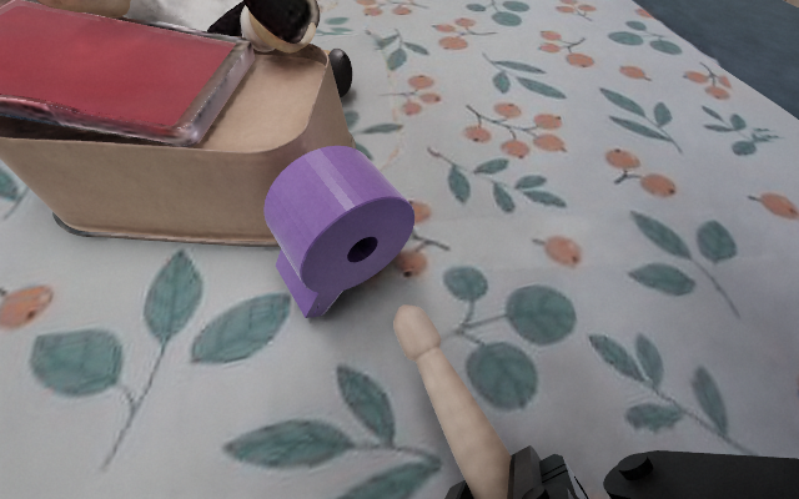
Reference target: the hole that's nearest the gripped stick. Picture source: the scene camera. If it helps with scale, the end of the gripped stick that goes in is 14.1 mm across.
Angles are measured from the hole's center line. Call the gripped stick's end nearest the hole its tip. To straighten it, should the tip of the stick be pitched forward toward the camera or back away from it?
The tip should be pitched back away from the camera.
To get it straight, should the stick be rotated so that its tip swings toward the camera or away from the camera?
Away from the camera
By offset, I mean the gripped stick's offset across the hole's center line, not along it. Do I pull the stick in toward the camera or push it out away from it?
Push it out away from the camera, 5 mm.
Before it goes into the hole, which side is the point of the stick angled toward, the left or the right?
It's angled toward the right.
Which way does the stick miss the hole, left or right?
left
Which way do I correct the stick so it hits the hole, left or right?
right
